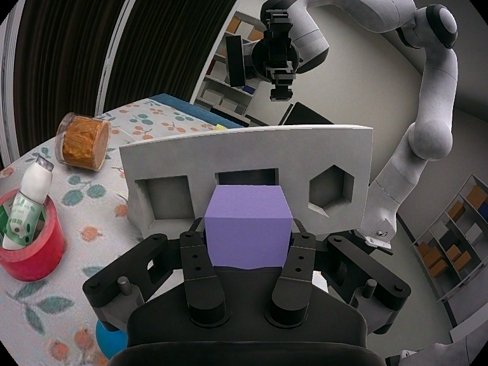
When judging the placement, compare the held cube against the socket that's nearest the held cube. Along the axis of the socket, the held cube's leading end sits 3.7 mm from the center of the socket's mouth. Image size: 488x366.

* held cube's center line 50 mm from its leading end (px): (247, 252)
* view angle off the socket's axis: 24 degrees
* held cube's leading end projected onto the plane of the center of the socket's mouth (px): (247, 211)
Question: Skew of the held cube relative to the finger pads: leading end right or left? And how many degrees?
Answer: 0 degrees
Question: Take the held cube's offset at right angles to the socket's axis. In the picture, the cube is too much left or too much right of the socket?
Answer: Too much left
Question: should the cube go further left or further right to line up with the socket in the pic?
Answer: further right
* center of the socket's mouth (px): (248, 199)
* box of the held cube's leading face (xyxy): [216, 184, 280, 237]
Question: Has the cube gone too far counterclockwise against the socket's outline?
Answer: No
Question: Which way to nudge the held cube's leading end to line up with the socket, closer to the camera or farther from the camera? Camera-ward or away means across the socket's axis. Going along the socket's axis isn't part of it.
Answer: closer
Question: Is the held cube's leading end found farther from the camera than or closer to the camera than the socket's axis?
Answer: farther
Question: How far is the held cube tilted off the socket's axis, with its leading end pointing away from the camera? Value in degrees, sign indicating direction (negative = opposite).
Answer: -1
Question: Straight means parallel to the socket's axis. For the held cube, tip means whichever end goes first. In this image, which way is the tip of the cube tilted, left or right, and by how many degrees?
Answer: Right, 2 degrees
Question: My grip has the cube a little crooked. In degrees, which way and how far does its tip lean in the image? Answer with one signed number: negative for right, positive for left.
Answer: -2°
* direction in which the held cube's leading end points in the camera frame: [0.02, -0.35, 0.94]
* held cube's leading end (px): (248, 213)
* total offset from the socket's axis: 10.6 mm
